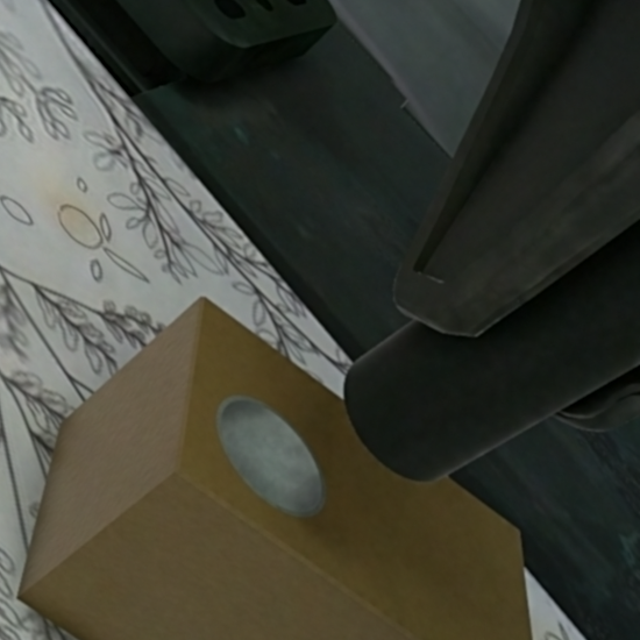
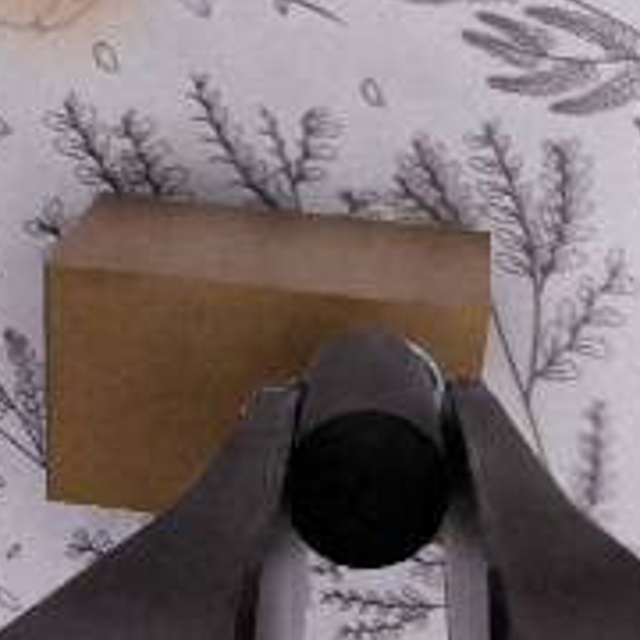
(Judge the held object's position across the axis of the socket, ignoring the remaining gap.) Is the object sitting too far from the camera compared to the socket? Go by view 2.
No
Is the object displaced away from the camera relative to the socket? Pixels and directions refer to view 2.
No
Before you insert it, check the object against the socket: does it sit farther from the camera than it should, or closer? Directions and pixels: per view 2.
Closer
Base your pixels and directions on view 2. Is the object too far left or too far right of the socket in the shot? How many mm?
Left, 1.5 mm
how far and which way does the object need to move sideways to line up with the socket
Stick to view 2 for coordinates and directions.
1.5 mm right
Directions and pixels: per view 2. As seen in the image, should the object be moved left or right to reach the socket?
Right
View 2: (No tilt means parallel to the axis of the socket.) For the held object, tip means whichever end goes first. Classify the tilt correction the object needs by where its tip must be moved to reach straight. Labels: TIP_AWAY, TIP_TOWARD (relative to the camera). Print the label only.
TIP_TOWARD
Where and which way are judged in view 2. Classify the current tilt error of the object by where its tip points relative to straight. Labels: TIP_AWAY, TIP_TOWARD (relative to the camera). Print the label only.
TIP_AWAY
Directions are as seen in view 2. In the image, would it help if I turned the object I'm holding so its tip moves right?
Yes
